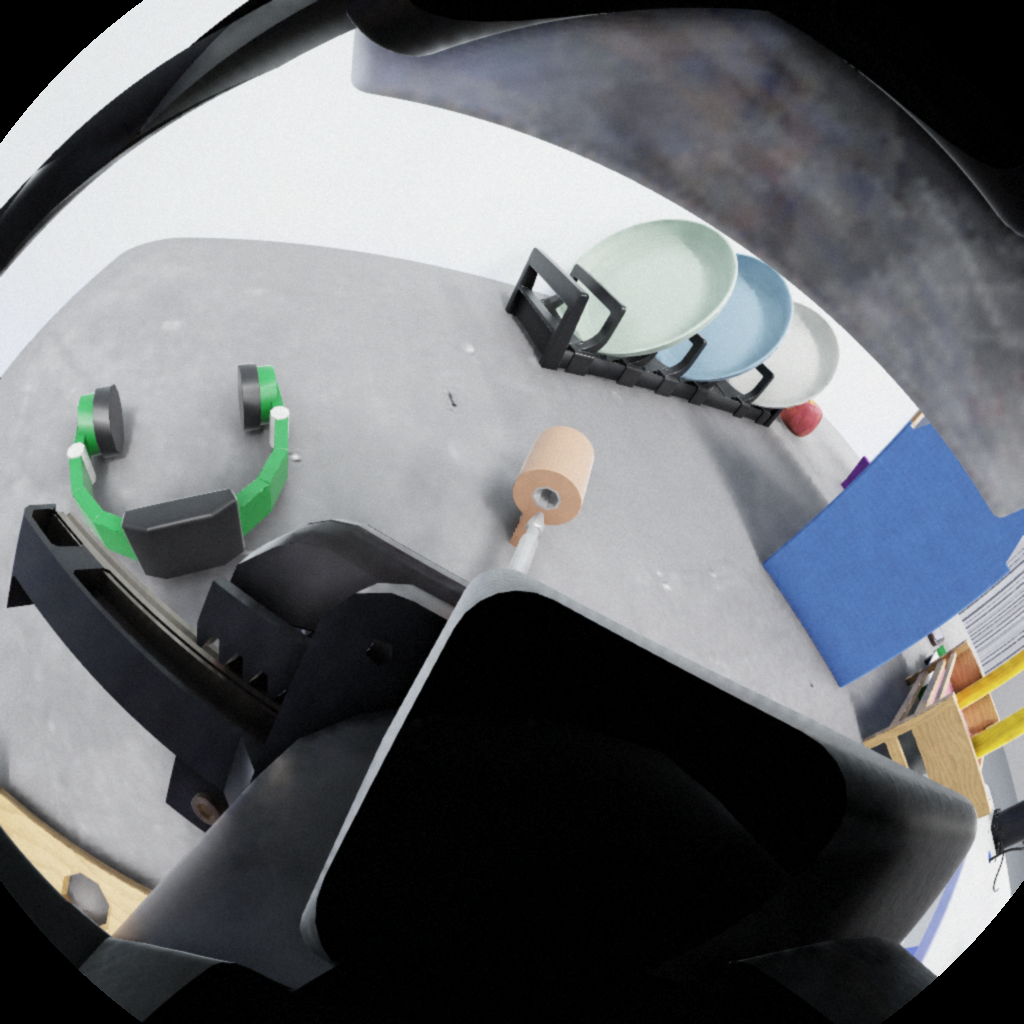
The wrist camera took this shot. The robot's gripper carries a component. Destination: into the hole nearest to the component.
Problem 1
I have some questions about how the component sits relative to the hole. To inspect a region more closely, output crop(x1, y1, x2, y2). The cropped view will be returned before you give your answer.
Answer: crop(480, 460, 590, 570)
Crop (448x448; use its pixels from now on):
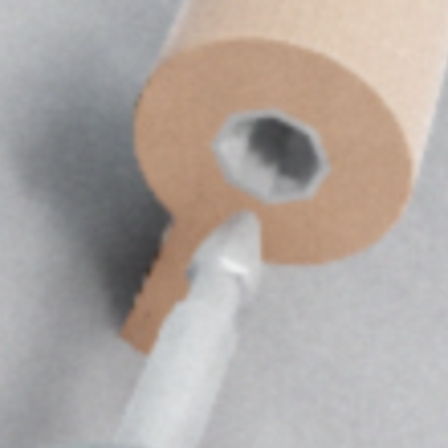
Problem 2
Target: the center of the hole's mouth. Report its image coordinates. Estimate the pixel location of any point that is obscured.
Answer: (270, 157)
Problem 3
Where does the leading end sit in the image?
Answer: (245, 218)
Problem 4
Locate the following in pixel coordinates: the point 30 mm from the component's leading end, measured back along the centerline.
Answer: (166, 416)
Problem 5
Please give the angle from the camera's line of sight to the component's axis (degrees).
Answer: 42°
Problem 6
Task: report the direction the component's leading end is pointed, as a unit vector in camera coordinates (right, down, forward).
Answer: [0.30, -0.62, 0.72]
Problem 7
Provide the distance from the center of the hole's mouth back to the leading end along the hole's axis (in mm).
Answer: 8 mm
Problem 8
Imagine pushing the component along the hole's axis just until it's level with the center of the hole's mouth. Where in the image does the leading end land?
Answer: (263, 172)
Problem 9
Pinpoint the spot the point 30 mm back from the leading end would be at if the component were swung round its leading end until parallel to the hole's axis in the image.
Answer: (169, 416)
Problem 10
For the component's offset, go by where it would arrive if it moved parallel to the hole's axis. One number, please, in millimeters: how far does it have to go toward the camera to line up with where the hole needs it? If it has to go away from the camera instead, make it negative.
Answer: +2 mm
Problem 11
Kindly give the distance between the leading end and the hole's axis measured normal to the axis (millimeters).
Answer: 2 mm
